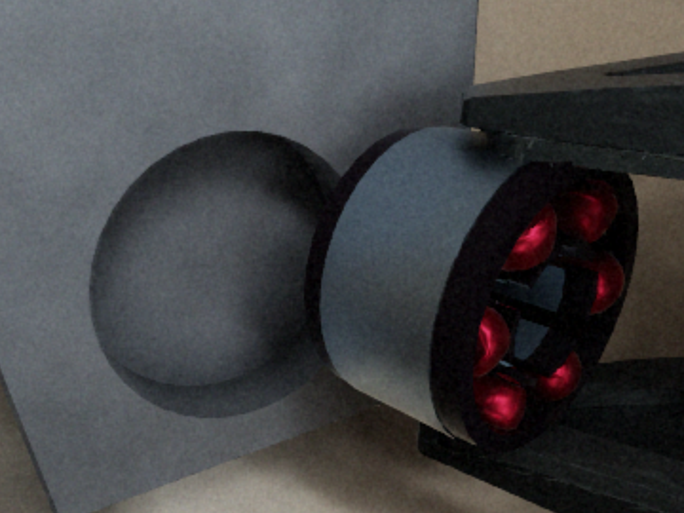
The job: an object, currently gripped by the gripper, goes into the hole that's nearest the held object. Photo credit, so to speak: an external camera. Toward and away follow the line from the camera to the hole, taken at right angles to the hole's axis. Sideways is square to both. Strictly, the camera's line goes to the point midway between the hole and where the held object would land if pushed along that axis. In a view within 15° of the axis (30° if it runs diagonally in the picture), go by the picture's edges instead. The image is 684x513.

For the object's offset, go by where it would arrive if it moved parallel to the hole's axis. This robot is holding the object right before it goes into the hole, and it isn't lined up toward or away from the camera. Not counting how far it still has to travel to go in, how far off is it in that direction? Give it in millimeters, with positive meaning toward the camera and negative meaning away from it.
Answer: -14.4 mm
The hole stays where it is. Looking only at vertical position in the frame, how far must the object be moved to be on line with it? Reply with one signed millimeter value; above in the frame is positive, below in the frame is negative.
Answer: -15.2 mm
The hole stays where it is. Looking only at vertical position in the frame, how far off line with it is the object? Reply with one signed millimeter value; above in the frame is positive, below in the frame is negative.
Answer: +15.2 mm
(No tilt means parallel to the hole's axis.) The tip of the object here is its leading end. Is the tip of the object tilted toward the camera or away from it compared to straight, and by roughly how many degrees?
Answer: Toward the camera, 10°
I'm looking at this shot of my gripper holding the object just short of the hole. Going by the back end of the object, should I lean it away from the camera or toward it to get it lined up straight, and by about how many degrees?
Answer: Toward the camera, 10°
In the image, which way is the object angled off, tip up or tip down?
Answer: Tip down
